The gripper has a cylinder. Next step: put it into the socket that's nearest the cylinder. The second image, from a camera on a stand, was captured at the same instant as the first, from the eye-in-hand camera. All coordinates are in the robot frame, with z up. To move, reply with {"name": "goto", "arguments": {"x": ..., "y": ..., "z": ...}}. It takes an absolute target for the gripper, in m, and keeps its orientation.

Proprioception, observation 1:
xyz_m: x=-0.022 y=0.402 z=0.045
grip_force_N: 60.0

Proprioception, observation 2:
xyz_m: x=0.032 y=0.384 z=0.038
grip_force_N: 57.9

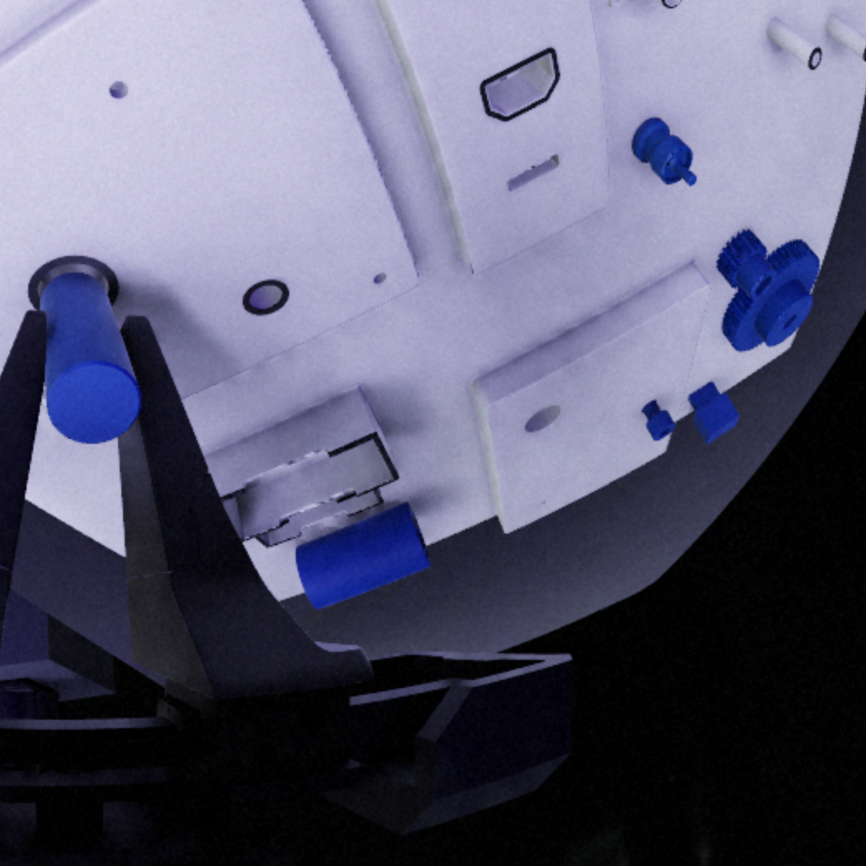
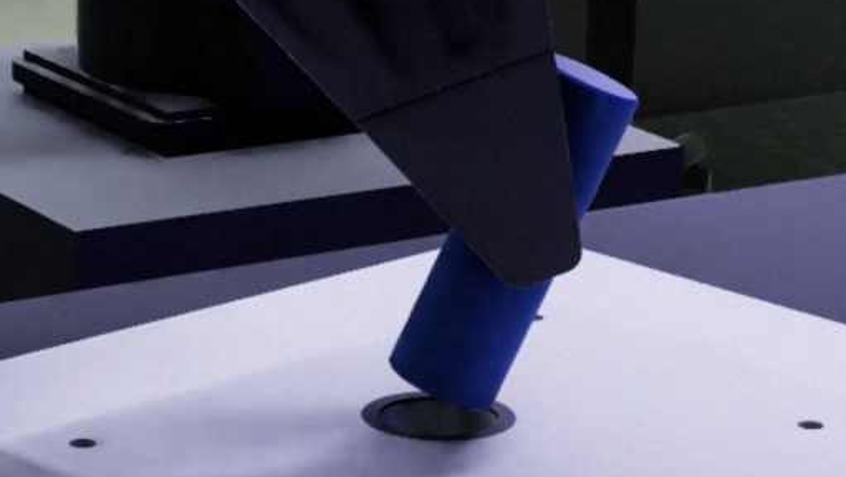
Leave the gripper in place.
{"name": "goto", "arguments": {"x": 0.032, "y": 0.384, "z": 0.038}}

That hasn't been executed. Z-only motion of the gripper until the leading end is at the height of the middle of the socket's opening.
{"name": "goto", "arguments": {"x": 0.032, "y": 0.384, "z": 0.034}}

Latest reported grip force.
57.9 N

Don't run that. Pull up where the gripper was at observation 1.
x=-0.022 y=0.402 z=0.045

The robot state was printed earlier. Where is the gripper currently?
x=0.032 y=0.384 z=0.038
